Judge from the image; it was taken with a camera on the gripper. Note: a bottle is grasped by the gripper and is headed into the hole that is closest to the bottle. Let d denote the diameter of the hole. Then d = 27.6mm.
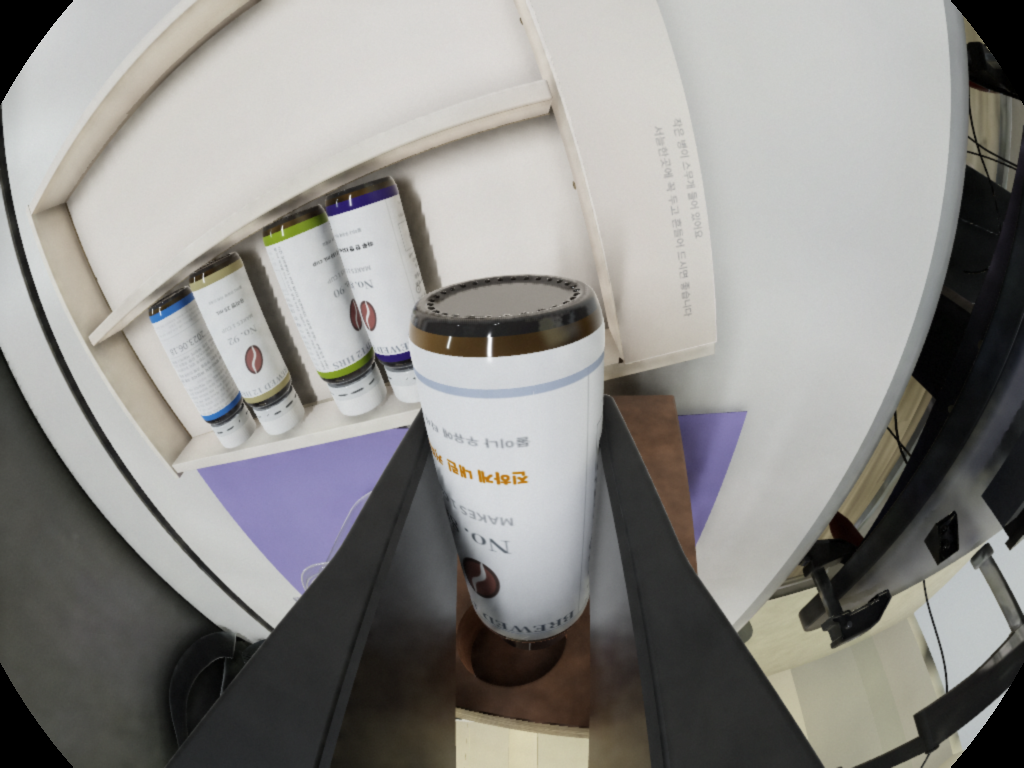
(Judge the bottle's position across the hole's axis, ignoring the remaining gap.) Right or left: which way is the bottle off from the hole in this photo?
It's off to the right.

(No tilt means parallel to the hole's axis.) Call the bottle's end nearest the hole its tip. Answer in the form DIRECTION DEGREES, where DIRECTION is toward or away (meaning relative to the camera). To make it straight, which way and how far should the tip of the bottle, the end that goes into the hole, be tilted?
away 4.9

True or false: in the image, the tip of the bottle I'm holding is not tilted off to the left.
False
